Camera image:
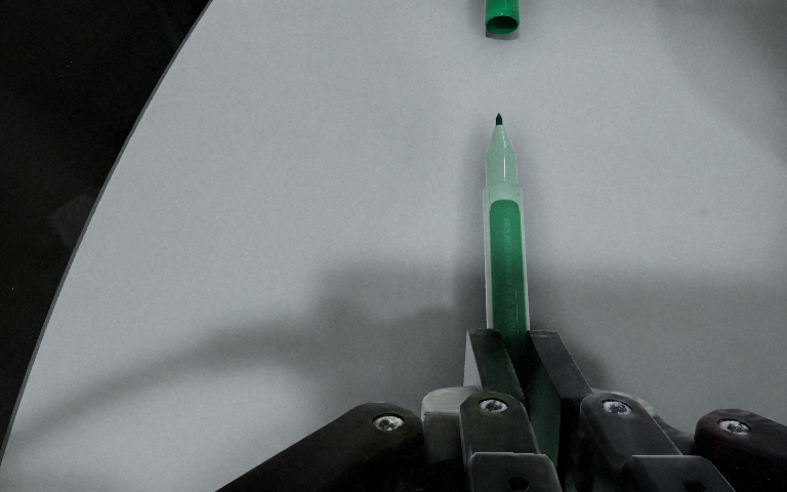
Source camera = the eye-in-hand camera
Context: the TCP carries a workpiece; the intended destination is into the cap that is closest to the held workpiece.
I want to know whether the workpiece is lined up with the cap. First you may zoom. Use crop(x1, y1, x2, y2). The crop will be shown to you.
crop(320, 0, 590, 270)
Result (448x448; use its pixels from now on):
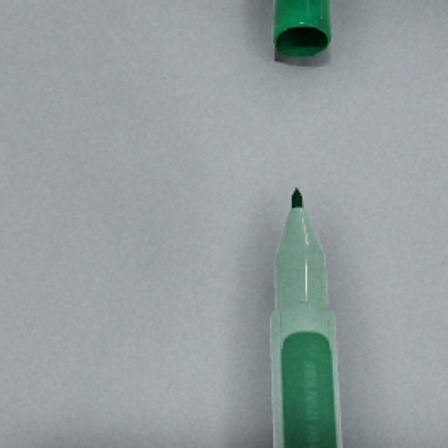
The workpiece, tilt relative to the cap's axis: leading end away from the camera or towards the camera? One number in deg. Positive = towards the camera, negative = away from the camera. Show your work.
If it were straight, the workpiece would be seen about 63° from end-on
It's seen about 56° from end-on
Its back end leans 63 - 56 = 7° towards the camera, so its leading end points away from the camera
Answer: -7
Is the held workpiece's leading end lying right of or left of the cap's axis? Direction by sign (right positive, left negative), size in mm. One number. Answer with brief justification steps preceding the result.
Leading end at (296, 186), cap at (301, 41)
Gap along the axis ≈ 29.7 mm
Pushed straight in, it lands at (296, 33)
Its miss has a component of 5.3 px left
Scale that way ≈ 5.73 px/mm
Offset = 5.3 / 5.73 = 0.9 mm
Answer: -0.9
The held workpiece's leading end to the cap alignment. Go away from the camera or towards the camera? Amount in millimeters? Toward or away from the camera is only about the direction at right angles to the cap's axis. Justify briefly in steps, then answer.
Leading end at (296, 186), cap at (301, 41)
Gap along the axis ≈ 29.7 mm
Pushed straight in, it lands at (296, 33)
Its miss has a component of 8.4 px towards the camera
Scale that way ≈ 3.32 px/mm
Offset = 8.4 / 3.32 = 2.5 mm
Answer: away, 2.5 mm
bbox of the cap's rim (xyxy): [276, 26, 327, 56]
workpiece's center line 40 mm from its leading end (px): (306, 404)
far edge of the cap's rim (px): (301, 56)
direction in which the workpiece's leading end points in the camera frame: [0.02, -0.91, 0.41]
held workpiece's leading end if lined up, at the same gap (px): (301, 193)
